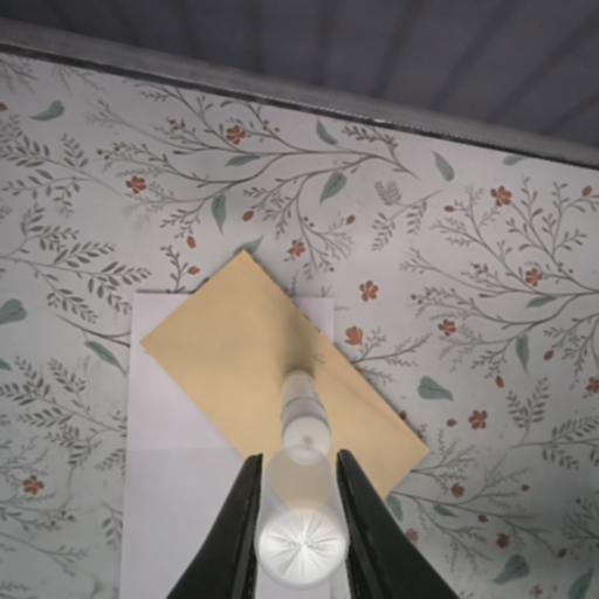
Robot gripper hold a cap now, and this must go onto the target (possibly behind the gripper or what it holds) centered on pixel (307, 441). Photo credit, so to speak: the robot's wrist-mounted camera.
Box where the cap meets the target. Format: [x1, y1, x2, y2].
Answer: [210, 370, 400, 560]
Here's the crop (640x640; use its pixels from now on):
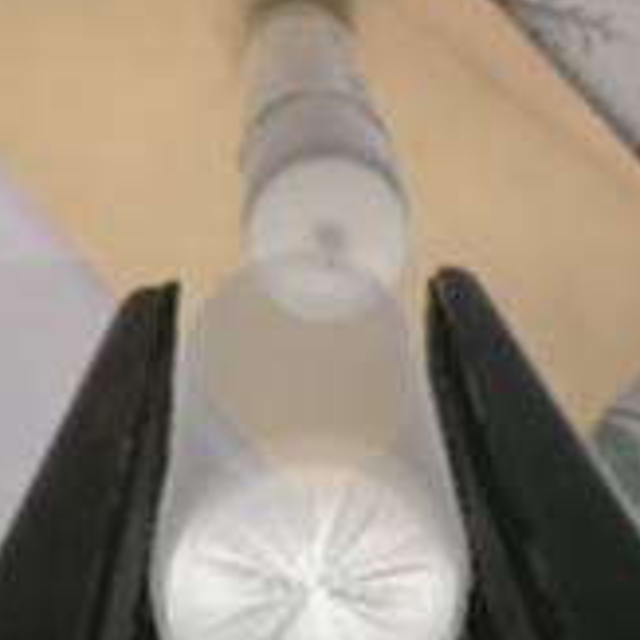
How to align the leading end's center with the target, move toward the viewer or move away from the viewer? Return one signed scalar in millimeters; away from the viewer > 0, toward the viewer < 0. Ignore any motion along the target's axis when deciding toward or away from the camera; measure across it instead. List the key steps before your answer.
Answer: Leading end at (299, 369), target at (328, 242)
Gap along the axis ≈ 23.8 mm
Pushed straight on, it lands at (291, 257)
Its miss has a component of 9.7 px away from the viewer
Scale that way ≈ 7.74 px/mm
Offset = 9.7 / 7.74 = 1.3 mm
Answer: -1.3
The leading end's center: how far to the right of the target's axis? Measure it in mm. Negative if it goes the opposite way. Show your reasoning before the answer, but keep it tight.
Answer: Leading end at (299, 369), target at (328, 242)
Gap along the axis ≈ 23.8 mm
Pushed straight on, it lands at (291, 257)
Its miss has a component of 38.3 px to the left
Scale that way ≈ 7.58 px/mm
Offset = 38.3 / 7.58 = 5.1 mm
Answer: -5.1
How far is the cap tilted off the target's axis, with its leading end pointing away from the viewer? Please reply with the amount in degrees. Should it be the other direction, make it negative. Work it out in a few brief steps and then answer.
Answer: Leading end at (299, 369)
20 mm back along its center line: (308, 532)
If it were straight, that would be at (310, 518)
The difference has a component of 13.9 px away from the viewer
At about 12.4 px/mm, that's 13.9 / 12.4 = 1.1 mm
Its tail end leans asin(1.1 / 20) = 3° that way, so its leading end points toward the viewer
Answer: -3
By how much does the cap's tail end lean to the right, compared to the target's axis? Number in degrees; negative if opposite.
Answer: -1
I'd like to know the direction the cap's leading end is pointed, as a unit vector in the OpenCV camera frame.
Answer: [-0.04, -0.01, 1.00]
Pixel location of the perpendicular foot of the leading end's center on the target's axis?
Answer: (345, 350)
